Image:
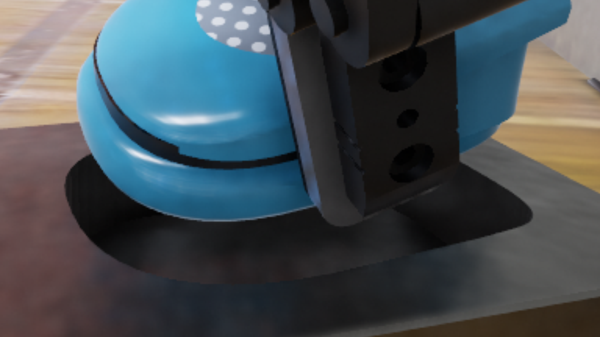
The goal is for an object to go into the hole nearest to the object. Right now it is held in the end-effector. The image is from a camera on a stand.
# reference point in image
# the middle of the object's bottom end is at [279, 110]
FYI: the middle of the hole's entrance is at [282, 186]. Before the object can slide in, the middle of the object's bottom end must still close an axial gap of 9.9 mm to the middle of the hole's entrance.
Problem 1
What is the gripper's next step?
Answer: Swing the object's back end 16 degrees further from the camera, pivoting on its lower end. Move the object 1.6 mm to the right and 13.0 mm nearer to the camera. Then guide it straight in.
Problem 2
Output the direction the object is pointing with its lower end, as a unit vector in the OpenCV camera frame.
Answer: [0.03, 0.80, 0.60]
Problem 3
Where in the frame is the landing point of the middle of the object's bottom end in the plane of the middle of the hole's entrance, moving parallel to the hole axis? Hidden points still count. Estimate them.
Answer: [275, 159]
